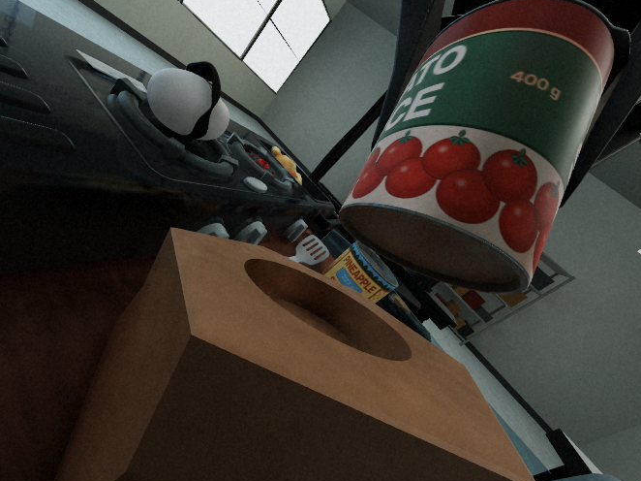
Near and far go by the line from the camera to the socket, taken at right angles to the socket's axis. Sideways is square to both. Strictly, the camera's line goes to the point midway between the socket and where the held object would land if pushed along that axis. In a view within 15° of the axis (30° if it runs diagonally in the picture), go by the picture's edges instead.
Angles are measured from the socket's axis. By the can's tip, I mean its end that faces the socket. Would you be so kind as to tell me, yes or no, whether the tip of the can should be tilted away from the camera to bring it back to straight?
Yes
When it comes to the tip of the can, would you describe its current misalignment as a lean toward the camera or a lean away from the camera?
Toward
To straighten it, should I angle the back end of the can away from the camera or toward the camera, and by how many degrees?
Toward the camera, 11.4 degrees
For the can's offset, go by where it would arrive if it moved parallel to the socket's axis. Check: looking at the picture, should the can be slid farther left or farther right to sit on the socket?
Farther left
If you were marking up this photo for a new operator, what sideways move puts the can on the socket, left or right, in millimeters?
Left, 21.5 mm
